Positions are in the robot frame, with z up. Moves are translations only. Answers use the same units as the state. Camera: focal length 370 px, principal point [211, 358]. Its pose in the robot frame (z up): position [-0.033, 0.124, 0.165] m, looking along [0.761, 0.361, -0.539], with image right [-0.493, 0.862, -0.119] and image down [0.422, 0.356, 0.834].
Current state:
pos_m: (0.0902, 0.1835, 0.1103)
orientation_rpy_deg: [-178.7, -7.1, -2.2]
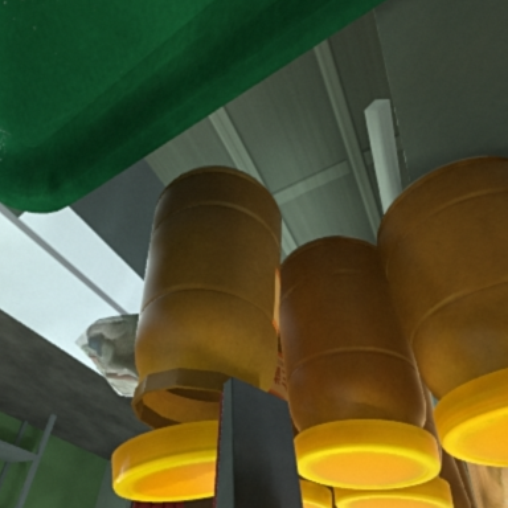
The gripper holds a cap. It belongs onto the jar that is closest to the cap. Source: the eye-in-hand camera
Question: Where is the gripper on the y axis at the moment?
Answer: 0.1835 m

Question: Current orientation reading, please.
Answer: [-178.7, -7.1, -2.2]

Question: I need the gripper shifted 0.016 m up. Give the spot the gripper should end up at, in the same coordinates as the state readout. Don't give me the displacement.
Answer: (0.0902, 0.1835, 0.1263)
